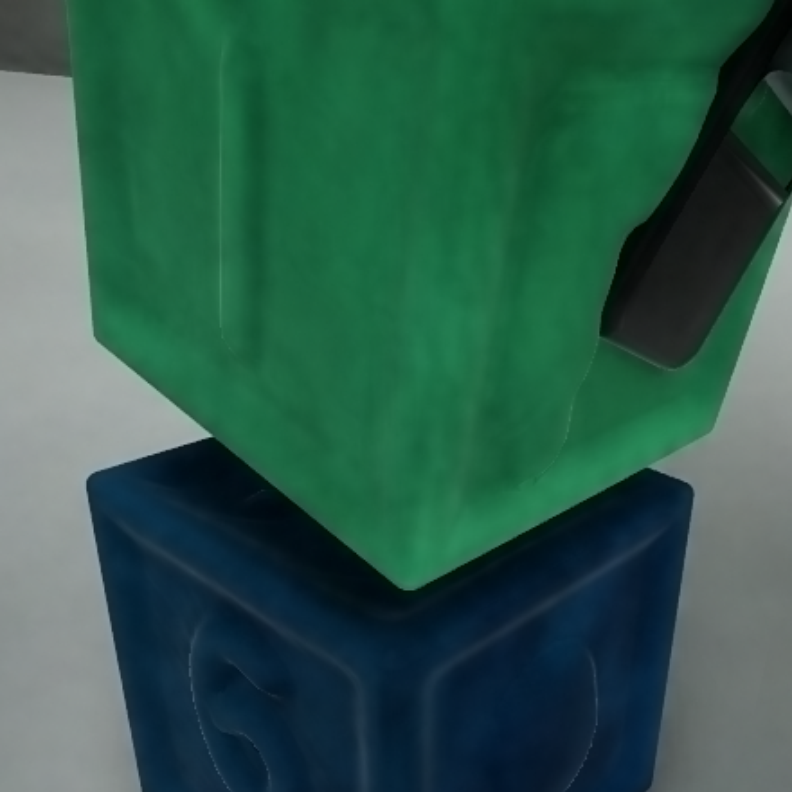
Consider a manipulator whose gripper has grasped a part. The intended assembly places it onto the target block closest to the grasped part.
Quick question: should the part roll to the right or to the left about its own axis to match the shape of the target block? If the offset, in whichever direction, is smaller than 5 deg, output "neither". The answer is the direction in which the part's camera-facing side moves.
neither
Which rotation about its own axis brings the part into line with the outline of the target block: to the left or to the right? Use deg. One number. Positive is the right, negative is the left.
1
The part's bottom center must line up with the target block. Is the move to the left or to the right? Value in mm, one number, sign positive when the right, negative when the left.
-2
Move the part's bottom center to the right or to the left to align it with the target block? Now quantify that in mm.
left, 2 mm
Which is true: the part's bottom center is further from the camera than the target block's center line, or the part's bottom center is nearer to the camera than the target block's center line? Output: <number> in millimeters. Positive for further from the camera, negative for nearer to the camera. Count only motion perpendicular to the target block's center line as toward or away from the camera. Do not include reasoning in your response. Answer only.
1
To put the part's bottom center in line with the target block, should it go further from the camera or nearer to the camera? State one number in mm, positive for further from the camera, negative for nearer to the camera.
-1
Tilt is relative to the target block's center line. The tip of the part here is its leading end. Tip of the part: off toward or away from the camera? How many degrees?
Away, 9°
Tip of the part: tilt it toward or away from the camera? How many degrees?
Toward, 9°
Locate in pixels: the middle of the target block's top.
(402, 477)
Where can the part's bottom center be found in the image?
(419, 392)
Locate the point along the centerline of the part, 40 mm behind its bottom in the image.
(471, 46)
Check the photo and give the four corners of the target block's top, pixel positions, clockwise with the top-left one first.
(78, 471), (409, 370), (700, 482), (391, 662)
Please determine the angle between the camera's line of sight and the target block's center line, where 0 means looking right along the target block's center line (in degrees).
64 deg
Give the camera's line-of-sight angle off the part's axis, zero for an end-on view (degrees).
60 deg
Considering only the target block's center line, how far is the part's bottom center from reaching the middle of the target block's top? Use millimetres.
11 mm
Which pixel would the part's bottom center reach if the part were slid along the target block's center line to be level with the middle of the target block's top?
(419, 473)
